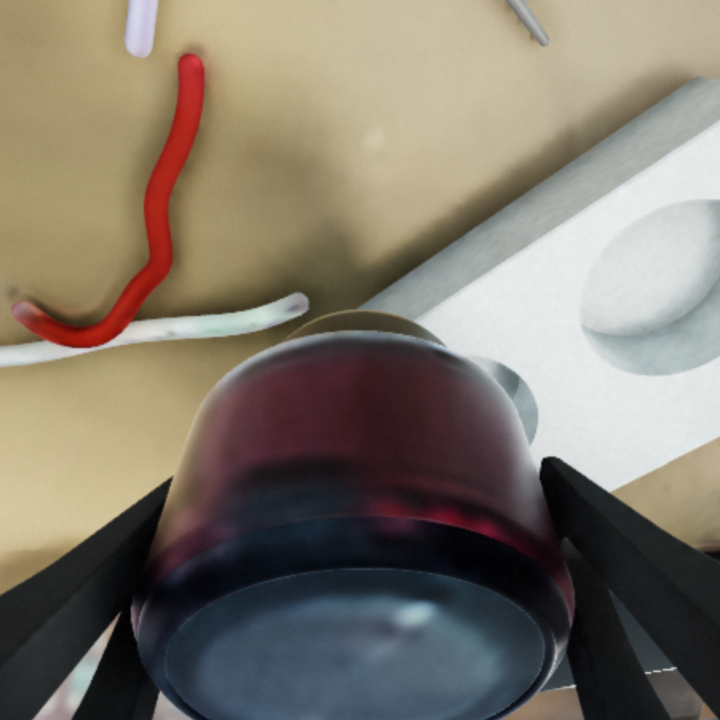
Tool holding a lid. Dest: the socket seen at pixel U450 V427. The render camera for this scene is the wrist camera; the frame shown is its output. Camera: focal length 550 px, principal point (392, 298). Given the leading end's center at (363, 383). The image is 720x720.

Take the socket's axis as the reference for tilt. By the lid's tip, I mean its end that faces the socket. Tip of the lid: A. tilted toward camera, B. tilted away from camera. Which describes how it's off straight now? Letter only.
A
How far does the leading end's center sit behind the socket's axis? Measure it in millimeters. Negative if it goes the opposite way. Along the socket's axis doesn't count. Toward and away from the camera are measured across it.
-35.4
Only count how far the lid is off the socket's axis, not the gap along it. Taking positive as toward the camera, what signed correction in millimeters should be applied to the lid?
-35.4 mm
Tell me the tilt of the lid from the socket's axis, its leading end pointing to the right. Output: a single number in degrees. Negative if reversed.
0.9
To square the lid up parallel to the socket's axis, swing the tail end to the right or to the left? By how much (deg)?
0.9° right
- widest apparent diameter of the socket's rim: 176 px
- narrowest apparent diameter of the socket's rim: 136 px
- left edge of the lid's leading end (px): (271, 394)
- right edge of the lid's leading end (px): (457, 373)
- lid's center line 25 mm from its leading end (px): (363, 463)
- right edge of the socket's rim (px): (539, 416)
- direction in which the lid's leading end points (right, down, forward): [-0.04, -0.54, 0.84]
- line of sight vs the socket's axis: 42.4°
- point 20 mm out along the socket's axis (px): (461, 476)
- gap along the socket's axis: 19.5 mm
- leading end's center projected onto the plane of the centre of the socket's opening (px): (363, 341)
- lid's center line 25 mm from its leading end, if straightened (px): (364, 456)
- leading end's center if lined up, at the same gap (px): (460, 475)
